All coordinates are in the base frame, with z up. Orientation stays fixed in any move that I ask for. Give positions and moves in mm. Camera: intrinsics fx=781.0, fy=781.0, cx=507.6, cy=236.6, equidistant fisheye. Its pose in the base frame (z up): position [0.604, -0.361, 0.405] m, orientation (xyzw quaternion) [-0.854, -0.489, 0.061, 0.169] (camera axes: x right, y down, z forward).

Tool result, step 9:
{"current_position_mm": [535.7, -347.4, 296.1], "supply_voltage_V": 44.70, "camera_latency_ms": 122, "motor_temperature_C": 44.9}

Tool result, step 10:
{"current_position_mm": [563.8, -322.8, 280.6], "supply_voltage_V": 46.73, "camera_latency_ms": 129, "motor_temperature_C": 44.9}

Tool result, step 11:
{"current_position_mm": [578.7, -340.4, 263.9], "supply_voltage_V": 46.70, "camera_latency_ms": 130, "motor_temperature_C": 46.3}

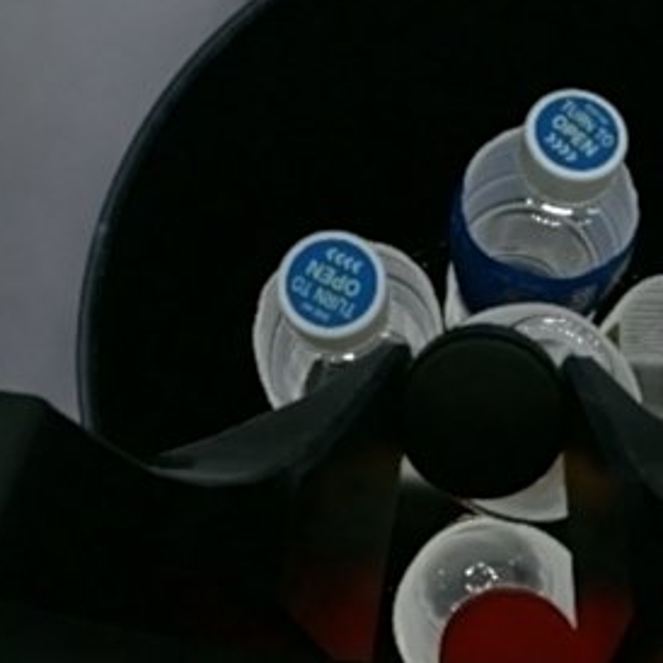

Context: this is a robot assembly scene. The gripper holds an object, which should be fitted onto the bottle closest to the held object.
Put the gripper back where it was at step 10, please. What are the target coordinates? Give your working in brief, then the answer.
Now at [578.7, -340.4, 263.9]
Move by [-14.9, 17.6, 16.7]
x: 578.7 - 14.9 = 563.8
y: -340.4 + 17.6 = -322.8
z: 263.9 + 16.7 = 280.6
Final answer: [563.8, -322.8, 280.6]

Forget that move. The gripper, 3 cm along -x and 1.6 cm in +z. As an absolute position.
[548.7, -340.4, 279.9]

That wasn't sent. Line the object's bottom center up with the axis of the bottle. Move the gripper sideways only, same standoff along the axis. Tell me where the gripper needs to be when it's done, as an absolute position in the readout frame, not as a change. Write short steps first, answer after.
Now at [578.7, -340.4, 263.9]
Move by [-0.7, 18.4, 0.0]
x: 578.7 - 0.7 = 578.0
y: -340.4 + 18.4 = -322.0
z: 263.9 + 0.0 = 263.9
Final answer: [578.0, -322.0, 263.9]
